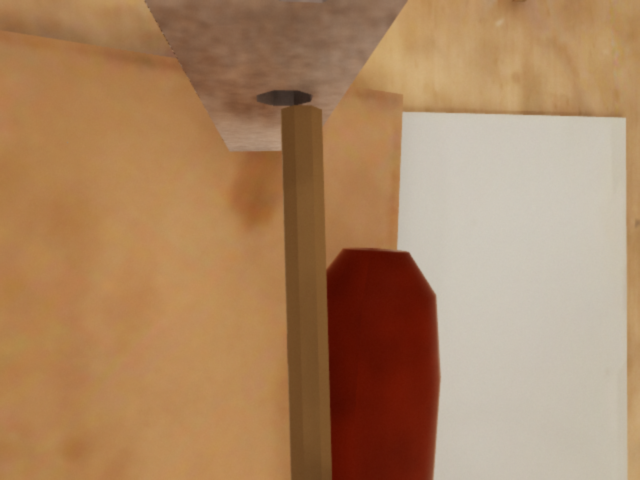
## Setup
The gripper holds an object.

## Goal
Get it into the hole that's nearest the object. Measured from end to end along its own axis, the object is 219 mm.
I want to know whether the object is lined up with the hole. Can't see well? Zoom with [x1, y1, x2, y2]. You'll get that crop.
[190, 50, 360, 220]
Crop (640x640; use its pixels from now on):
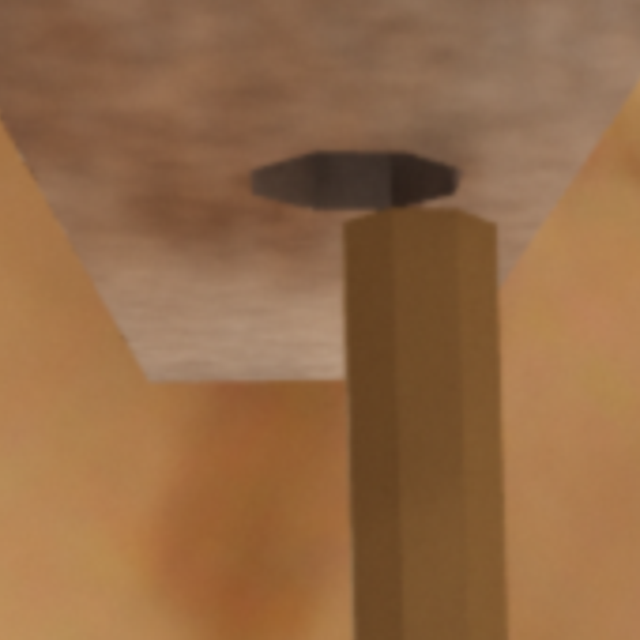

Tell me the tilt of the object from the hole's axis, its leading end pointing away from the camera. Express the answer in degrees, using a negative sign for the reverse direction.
3.9

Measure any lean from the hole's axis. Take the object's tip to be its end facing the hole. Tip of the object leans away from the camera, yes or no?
Yes

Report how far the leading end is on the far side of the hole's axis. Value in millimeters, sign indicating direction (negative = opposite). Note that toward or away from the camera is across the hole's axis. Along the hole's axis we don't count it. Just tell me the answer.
-4

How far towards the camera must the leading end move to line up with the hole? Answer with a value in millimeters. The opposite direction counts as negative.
-4
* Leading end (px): (417, 232)
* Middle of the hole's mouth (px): (356, 182)
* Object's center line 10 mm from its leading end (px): (422, 410)
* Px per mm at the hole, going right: 17.1
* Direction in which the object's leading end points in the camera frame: [-0.03, -1.00, 0.00]
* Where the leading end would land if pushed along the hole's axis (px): (415, 161)
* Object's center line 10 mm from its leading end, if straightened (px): (424, 411)
